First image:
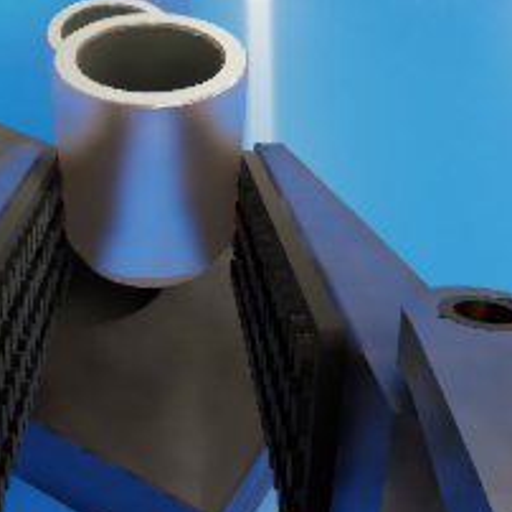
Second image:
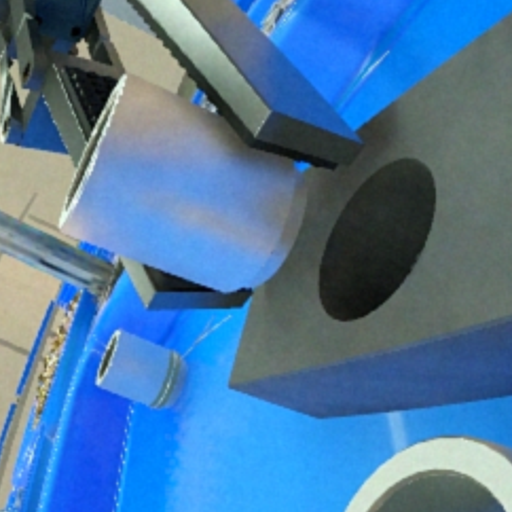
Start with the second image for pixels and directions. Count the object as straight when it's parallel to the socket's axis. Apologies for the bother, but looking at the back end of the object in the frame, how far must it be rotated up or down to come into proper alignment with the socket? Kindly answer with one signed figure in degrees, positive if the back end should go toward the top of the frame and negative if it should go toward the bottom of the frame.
+3°
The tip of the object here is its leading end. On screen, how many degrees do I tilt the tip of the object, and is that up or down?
3°, down
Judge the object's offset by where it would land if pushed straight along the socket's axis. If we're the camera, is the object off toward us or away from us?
away from us
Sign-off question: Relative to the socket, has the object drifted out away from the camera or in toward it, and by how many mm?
Out away from the camera, 11 mm
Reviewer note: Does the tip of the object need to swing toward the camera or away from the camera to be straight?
The tip needs to swing 6° toward the camera.
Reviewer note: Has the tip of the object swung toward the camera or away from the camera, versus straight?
The tip has swung 6° away from the camera.
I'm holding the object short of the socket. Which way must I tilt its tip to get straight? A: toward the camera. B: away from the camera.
A
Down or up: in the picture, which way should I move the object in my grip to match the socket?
up
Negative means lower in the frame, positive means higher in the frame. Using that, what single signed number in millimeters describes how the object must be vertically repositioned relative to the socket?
+6 mm
